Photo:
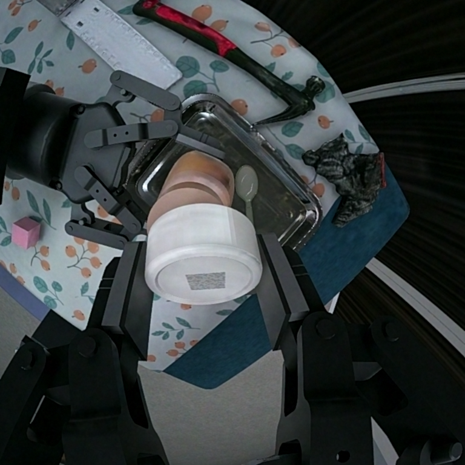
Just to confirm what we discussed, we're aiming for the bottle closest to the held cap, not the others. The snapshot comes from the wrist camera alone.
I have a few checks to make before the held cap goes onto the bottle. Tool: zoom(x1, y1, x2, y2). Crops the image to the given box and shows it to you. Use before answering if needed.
zoom(110, 160, 290, 340)
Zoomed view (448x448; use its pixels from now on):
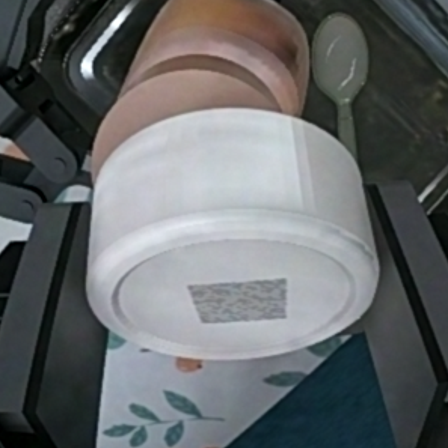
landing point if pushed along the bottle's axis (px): x=227, y=175
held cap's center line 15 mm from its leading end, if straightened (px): x=230, y=247
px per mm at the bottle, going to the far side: 5.4
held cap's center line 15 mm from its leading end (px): x=233, y=288

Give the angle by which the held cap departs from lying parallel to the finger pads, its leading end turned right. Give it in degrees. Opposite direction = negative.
0
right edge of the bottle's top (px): x=300, y=179
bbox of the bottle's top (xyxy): [91, 71, 299, 267]

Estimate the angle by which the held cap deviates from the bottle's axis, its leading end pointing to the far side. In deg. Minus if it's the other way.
-30

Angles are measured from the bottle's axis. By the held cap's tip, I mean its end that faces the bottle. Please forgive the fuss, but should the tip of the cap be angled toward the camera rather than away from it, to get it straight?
No
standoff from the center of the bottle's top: 12.7 mm

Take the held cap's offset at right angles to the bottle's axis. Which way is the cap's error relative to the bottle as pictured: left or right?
Right

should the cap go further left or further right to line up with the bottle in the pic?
further left
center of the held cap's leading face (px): x=228, y=203
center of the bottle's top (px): x=194, y=174
